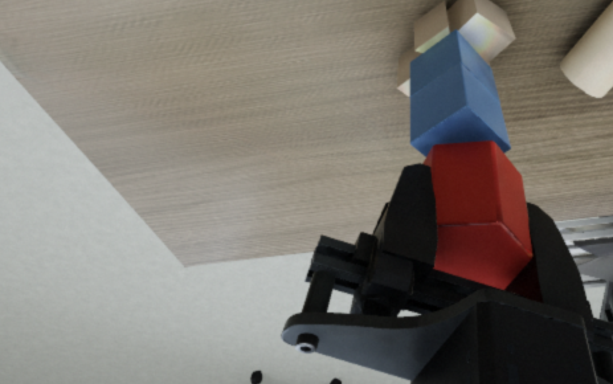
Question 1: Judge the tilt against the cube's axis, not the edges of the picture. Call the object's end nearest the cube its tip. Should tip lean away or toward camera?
toward

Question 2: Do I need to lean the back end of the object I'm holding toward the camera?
No.

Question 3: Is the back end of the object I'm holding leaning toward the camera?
Yes.

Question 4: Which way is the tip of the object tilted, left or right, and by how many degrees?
Right, 5 degrees

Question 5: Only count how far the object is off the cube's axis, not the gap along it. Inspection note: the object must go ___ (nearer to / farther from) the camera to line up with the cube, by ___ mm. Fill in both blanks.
Nearer to, 13 mm
